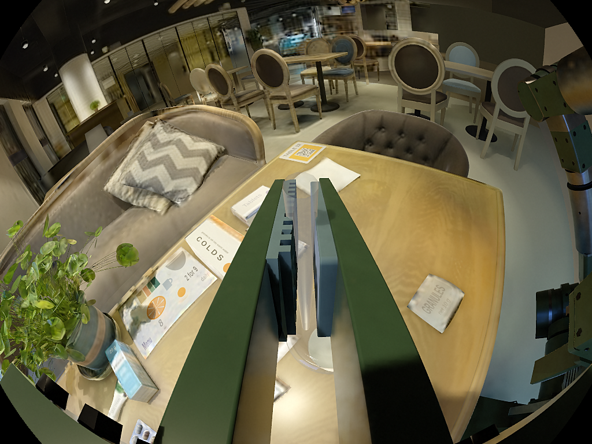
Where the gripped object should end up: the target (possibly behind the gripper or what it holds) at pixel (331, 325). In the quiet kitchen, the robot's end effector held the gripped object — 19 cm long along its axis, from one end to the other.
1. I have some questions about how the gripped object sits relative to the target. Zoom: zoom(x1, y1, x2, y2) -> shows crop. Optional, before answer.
zoom(220, 244, 420, 444)
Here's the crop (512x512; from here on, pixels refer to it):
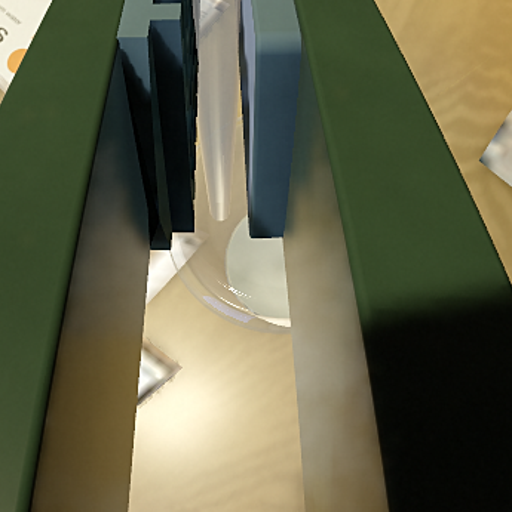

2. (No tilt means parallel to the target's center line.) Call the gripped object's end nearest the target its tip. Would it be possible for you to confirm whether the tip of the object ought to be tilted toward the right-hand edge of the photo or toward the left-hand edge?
It ought to be tilted toward the right-hand edge.

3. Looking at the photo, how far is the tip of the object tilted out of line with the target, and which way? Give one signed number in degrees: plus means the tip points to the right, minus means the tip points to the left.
-5°

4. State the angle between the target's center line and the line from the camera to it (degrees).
19

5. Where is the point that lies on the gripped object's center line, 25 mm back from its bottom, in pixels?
(219, 201)

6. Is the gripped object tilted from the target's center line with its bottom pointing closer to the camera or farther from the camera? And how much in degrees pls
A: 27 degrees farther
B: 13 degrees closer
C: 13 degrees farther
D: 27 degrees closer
C

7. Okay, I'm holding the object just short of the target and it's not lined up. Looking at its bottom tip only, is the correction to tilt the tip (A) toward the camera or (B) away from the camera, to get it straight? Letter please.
A

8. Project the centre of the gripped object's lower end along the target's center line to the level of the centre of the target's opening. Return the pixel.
(220, 212)

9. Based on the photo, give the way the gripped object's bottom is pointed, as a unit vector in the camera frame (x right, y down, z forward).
[0.04, 0.56, 0.83]

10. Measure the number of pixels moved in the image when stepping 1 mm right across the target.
2.7

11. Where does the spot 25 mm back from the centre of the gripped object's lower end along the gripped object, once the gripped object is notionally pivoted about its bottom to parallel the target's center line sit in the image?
(209, 188)

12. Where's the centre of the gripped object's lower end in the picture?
(220, 211)

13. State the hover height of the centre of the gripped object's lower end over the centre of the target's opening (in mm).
1

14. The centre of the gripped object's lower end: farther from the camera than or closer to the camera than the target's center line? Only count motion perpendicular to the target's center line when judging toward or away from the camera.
Farther

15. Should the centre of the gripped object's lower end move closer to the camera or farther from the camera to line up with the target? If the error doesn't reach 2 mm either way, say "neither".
Closer

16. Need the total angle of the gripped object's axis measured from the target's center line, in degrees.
13
